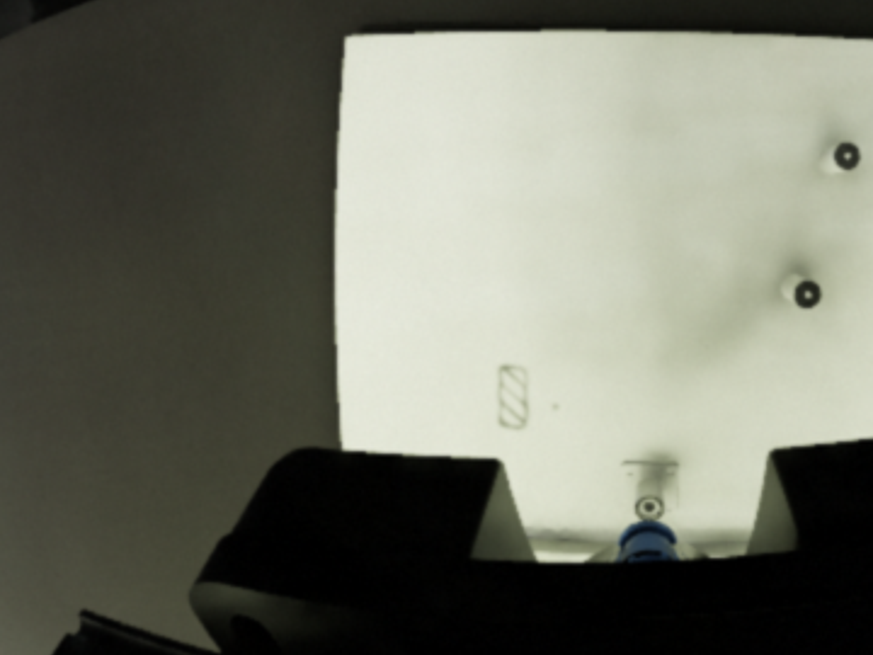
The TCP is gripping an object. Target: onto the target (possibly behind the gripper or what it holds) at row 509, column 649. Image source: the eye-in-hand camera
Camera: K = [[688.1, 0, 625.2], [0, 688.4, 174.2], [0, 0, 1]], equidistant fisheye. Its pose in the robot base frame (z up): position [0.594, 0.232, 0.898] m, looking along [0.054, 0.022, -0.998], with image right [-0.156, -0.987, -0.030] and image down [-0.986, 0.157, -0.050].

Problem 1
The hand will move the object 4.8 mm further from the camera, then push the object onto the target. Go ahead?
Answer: Yes. It's already straight, so go ahead.
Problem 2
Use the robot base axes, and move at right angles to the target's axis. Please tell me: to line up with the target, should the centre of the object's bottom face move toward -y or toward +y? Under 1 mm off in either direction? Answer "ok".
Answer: ok
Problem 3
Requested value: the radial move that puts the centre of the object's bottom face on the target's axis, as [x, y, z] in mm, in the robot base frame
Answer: [-4.8, 0.2, 0.0]
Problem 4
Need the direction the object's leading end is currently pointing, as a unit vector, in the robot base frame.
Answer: [0.01, 0.01, -1.00]
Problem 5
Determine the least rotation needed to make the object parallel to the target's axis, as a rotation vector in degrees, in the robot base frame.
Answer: [-1, 1, 0]
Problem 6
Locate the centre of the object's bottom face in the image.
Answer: (647, 544)
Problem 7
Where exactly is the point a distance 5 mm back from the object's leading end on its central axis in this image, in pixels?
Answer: (648, 554)
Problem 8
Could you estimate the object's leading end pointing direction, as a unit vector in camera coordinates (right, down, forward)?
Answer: [0.01, 0.04, 1.00]
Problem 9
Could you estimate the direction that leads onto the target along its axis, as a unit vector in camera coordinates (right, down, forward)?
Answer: [0.03, 0.05, 1.00]
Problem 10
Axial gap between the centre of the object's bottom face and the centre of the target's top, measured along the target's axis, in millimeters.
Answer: 31.4 mm
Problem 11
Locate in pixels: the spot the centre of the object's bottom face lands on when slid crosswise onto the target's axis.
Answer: (649, 561)
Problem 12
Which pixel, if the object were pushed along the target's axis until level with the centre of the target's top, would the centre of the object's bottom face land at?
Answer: (647, 494)
